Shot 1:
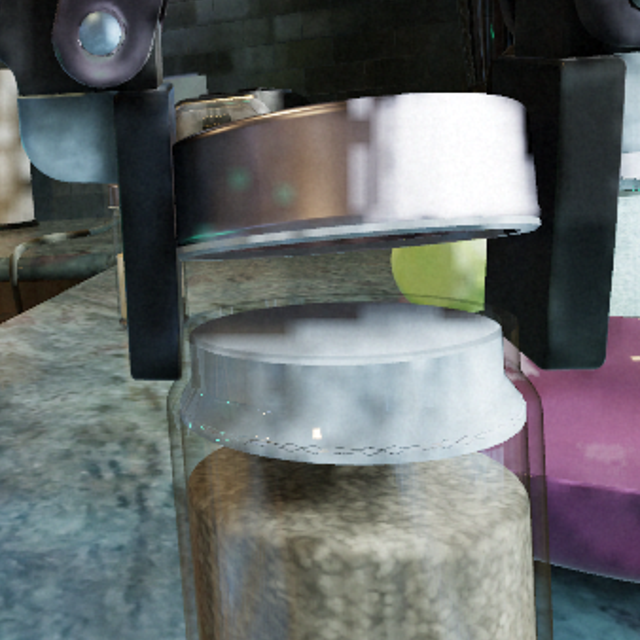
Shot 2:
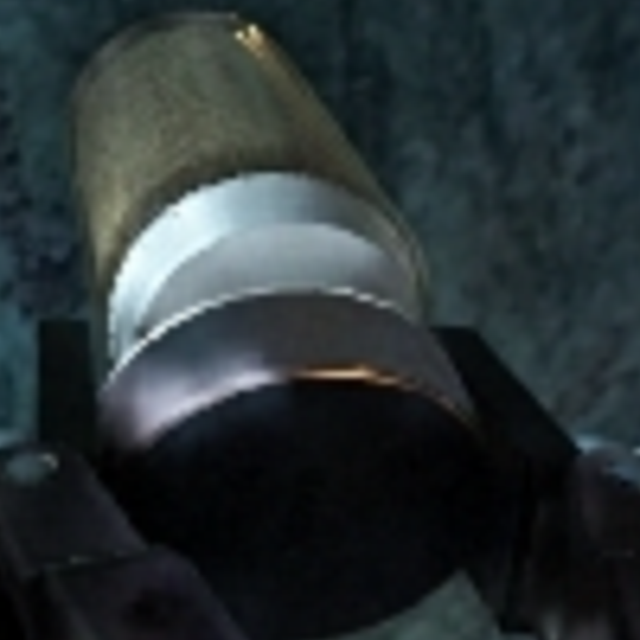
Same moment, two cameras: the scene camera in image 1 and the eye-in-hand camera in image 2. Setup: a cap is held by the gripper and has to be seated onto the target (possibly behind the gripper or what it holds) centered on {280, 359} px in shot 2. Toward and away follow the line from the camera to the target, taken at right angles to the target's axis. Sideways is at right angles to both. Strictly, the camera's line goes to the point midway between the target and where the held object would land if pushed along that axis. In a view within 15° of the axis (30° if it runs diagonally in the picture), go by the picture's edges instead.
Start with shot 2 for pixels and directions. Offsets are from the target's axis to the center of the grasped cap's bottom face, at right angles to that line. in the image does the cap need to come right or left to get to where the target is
right

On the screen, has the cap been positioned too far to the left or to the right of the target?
It has been positioned too far to the left.

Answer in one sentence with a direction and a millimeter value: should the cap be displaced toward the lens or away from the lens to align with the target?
It should be displaced 4 mm toward the lens.

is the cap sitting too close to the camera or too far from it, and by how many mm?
too far from the camera, 4 mm

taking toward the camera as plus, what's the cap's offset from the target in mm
-4 mm

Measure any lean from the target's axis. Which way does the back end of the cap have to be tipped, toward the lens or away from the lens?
Toward the lens

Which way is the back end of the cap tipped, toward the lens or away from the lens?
Away from the lens

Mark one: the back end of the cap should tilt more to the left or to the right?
right

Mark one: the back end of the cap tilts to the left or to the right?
left
